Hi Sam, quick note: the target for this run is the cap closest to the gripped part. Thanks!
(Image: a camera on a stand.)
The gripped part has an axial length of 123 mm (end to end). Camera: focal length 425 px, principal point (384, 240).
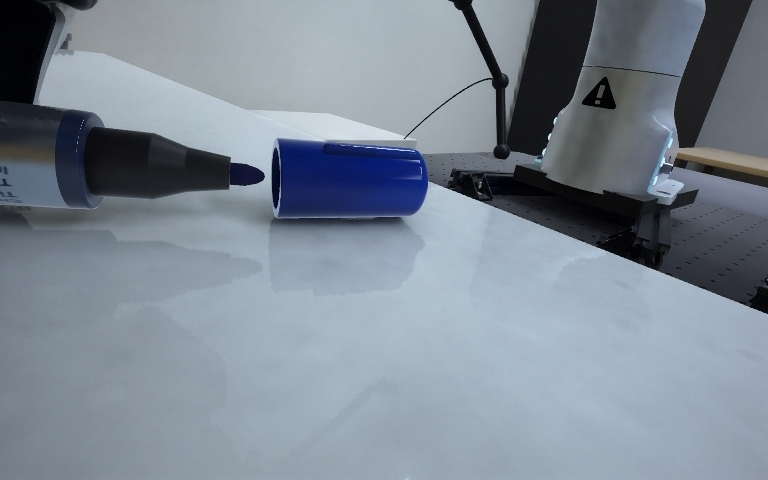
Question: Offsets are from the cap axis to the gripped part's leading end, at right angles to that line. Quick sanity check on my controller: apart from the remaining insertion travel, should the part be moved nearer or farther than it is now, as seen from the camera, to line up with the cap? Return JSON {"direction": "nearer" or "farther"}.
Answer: {"direction": "farther"}
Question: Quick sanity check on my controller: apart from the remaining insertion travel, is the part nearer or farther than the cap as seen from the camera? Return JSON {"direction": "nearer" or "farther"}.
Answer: {"direction": "nearer"}
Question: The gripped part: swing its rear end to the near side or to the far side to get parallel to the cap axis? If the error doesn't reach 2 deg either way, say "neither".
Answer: Near side
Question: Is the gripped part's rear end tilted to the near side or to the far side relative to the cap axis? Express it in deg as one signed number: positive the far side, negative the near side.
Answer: 4
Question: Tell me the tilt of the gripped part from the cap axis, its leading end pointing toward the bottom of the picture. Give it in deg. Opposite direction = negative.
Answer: 3
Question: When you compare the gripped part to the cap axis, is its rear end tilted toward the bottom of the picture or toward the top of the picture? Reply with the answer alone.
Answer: Up
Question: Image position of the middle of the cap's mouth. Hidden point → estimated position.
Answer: (275, 178)
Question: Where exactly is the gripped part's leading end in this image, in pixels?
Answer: (265, 176)
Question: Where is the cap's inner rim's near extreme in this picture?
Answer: (280, 178)
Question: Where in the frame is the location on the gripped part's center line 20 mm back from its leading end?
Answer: (160, 167)
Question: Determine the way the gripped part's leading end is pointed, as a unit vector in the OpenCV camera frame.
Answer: [0.95, 0.05, 0.31]
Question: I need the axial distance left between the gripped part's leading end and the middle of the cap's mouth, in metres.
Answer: 0.003
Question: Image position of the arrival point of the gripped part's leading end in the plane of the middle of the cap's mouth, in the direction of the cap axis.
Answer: (278, 177)
